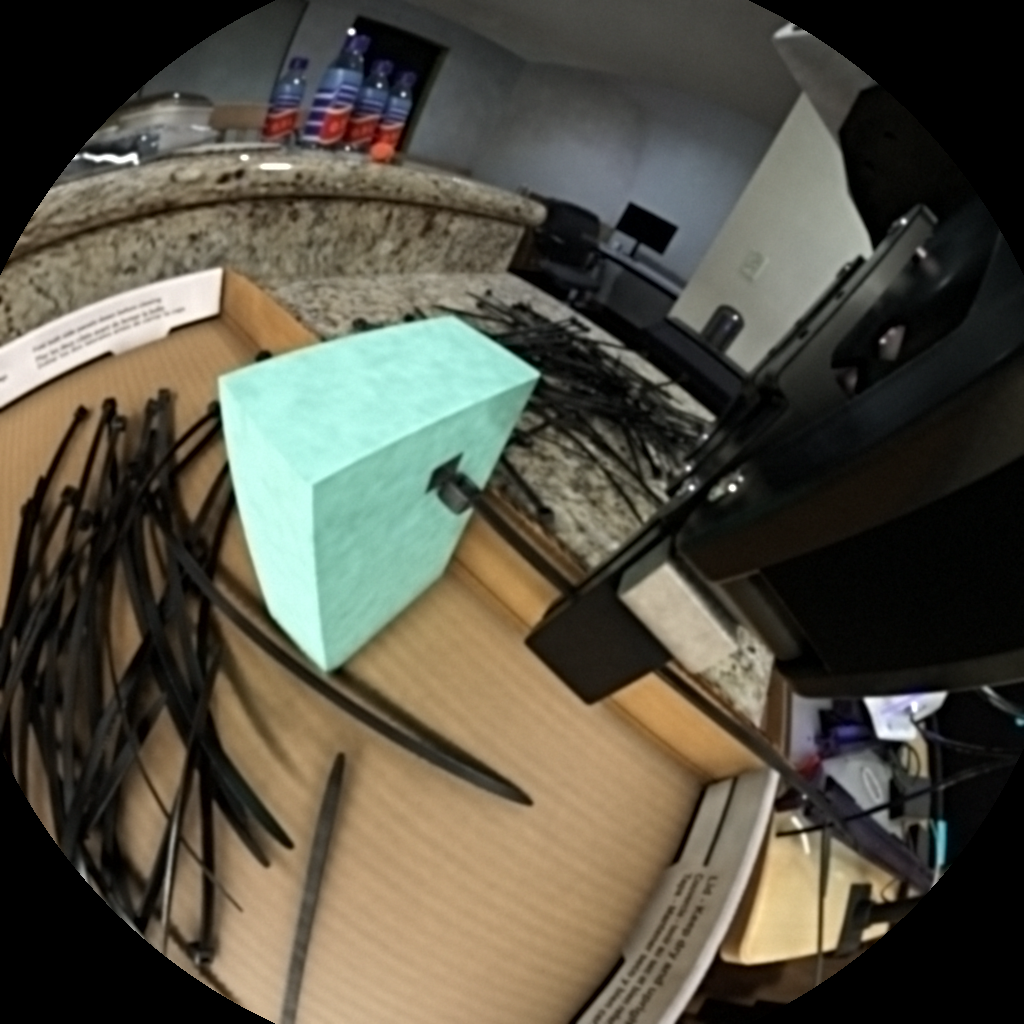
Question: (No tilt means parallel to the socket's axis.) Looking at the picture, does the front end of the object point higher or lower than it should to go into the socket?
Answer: higher
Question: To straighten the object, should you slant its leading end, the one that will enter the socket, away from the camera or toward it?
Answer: away
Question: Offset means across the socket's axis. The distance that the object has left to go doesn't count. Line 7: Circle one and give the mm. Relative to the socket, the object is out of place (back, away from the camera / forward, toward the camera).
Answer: Back, away from the camera, 3.4 mm
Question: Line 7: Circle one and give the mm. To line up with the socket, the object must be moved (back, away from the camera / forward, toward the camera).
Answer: Forward, toward the camera, 3.4 mm
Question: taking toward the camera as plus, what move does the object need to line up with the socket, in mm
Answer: +3.4 mm
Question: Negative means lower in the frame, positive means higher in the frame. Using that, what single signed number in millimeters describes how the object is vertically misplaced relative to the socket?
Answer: -1.0 mm
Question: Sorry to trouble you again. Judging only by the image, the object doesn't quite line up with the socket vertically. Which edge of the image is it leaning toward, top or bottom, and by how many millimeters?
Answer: Bottom, 1.0 mm
